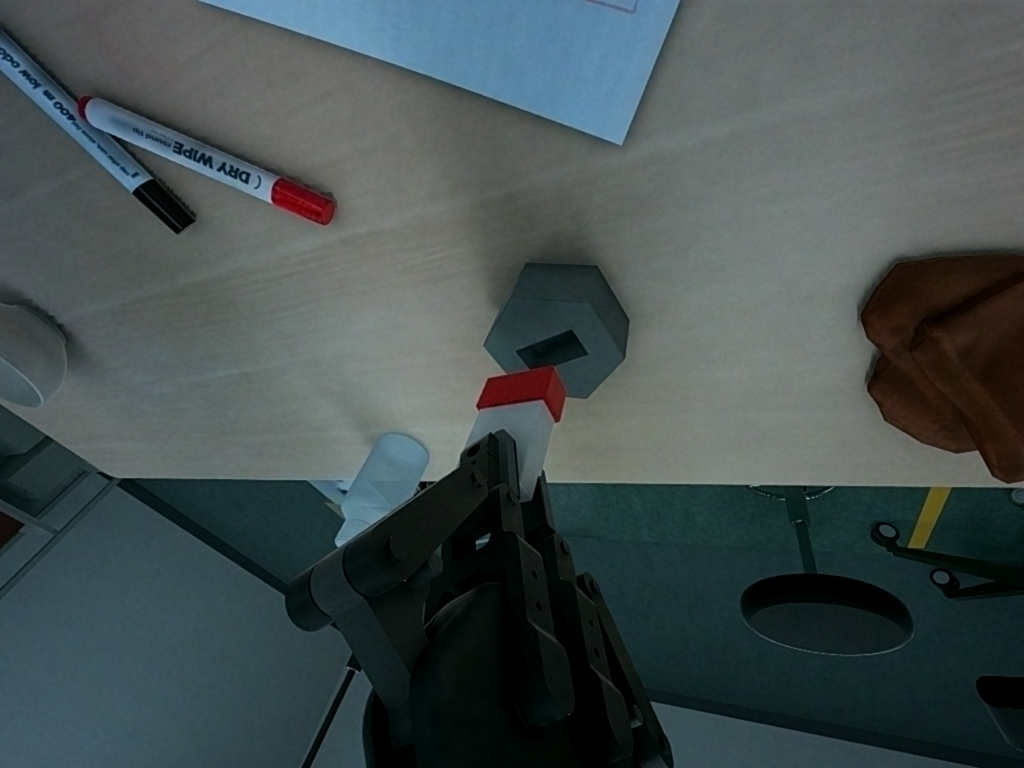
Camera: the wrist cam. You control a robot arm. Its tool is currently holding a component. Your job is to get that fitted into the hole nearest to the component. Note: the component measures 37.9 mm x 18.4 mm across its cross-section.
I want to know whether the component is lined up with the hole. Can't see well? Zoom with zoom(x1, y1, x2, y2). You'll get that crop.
zoom(420, 250, 640, 470)
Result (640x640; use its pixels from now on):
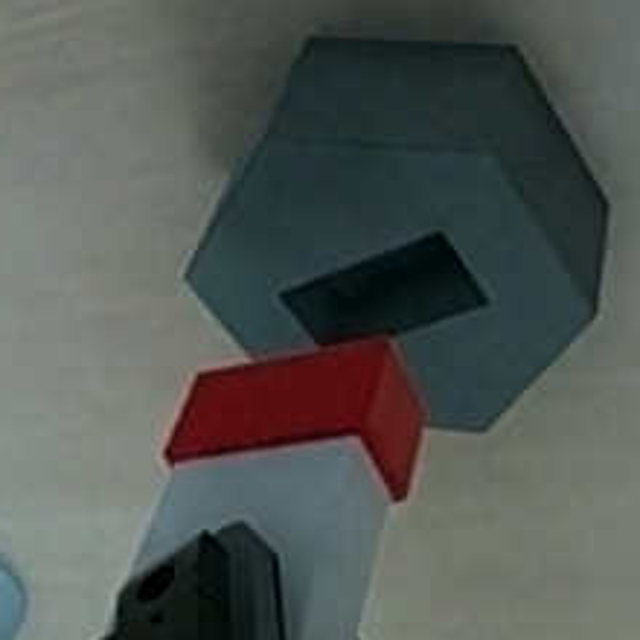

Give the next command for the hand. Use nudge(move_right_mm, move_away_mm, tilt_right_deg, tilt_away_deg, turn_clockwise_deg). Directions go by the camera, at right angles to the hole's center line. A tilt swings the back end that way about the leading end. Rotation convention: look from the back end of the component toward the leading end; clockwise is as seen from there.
nudge(7.4, 8.8, 0, 1, -9)
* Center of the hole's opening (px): (381, 298)
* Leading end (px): (310, 391)
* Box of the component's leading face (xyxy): [195, 333, 430, 442]
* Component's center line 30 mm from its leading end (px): (267, 520)
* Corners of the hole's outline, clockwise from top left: (276, 293), (441, 230), (491, 303), (328, 359)
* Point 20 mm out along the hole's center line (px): (361, 366)
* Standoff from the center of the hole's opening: 38.3 mm
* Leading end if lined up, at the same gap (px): (340, 435)
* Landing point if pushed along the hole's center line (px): (355, 255)
